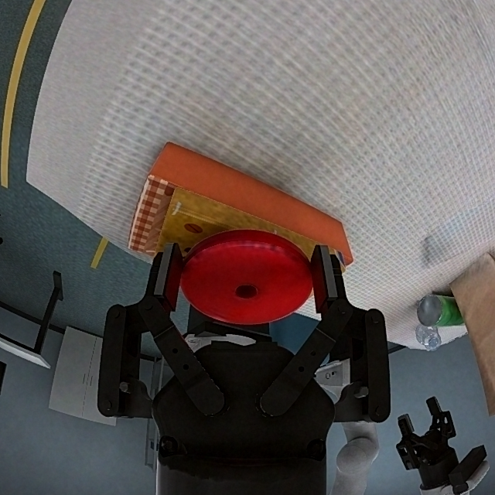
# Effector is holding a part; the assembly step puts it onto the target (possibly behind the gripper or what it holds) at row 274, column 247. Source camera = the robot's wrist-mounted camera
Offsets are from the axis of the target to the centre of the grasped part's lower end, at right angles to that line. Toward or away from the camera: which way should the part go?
Away from the camera
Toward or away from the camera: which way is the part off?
Toward the camera
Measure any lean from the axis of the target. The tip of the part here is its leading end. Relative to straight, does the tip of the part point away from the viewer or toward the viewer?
away
